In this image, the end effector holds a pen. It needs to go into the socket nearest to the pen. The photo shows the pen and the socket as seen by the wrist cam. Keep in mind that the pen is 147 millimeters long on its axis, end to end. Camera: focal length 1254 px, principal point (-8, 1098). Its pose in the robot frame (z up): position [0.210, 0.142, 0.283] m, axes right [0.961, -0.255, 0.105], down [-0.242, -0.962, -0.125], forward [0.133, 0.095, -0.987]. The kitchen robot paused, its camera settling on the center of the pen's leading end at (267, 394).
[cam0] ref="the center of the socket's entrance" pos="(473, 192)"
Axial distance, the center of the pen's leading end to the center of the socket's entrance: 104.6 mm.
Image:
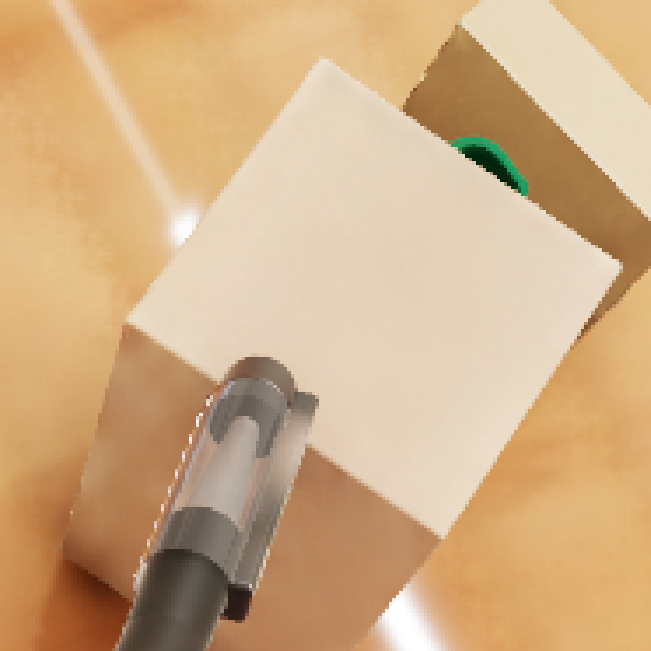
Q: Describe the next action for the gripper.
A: Swing the pen's rear end 12° to the left and 9° toward the top of the picture, pivoting on its leading end. Shift the pen 3.2 mm to the left and 7.3 mm toward the bottom of the picture. Then slide it straight in.
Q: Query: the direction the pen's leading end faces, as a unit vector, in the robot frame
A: [0.57, 0.78, -0.26]
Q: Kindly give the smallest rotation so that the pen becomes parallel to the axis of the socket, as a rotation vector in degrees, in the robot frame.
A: [-7, 0, -14]
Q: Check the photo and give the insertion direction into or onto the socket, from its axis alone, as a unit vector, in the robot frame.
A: [0.73, 0.59, -0.34]
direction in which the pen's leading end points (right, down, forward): [0.32, -0.86, 0.40]
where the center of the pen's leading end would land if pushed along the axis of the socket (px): (503, 149)
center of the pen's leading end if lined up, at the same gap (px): (238, 441)
